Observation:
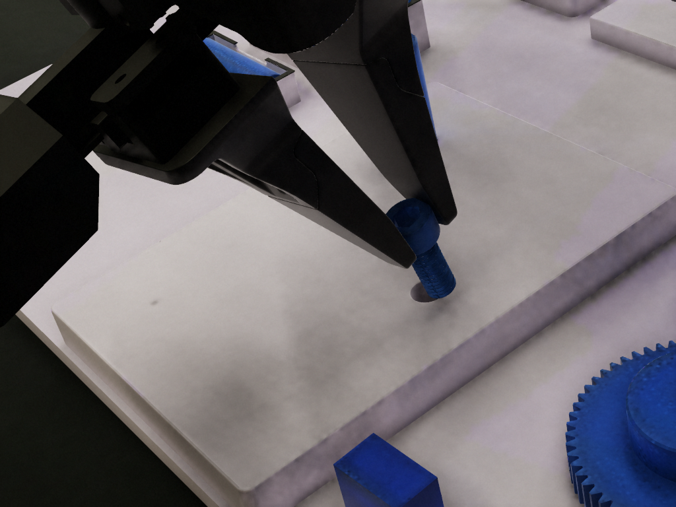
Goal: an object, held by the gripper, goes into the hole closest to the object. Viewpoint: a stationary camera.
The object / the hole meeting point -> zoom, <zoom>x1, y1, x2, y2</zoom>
<zoom>340, 160, 530, 350</zoom>
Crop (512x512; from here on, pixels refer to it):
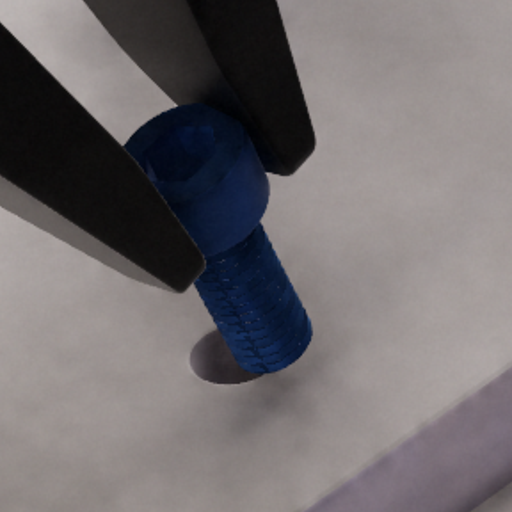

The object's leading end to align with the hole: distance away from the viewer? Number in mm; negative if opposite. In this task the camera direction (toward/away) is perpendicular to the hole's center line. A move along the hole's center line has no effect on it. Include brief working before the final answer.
Leading end at (274, 343), hole at (235, 352)
Gap along the axis ≈ 4.2 mm
Pushed straight in, it lands at (280, 376)
Its miss has a component of 31.9 px toward the viewer
Scale that way ≈ 6.36 px/mm
Offset = 31.9 / 6.36 = 5.0 mm
Answer: 5.0

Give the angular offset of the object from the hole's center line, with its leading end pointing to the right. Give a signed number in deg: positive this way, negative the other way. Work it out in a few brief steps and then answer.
Leading end at (274, 343)
20 mm back along its center line: (206, 209)
If it were straight, that would be at (242, 179)
The difference has a component of 41.3 px to the left
At about 10.67 px/mm, that's 41.3 / 10.67 = 3.9 mm
Its top leans asin(3.9 / 20) = 11° that way, so its leading end points to the right
Answer: 11

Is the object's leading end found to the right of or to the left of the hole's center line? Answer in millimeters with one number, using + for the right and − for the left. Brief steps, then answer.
Leading end at (274, 343), hole at (235, 352)
Gap along the axis ≈ 4.2 mm
Pushed straight in, it lands at (280, 376)
Its miss has a component of 39.9 px to the right
Scale that way ≈ 10.14 px/mm
Offset = 39.9 / 10.14 = 3.9 mm
Answer: 3.9

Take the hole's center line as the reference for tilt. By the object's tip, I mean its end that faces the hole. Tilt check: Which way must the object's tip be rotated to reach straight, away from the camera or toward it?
The tip must be rotated 8° toward the camera.

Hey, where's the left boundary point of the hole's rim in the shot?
(190, 361)

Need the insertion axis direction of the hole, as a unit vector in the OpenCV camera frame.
[0.20, 0.78, 0.59]

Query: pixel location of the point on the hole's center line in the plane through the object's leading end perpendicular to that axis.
(228, 319)
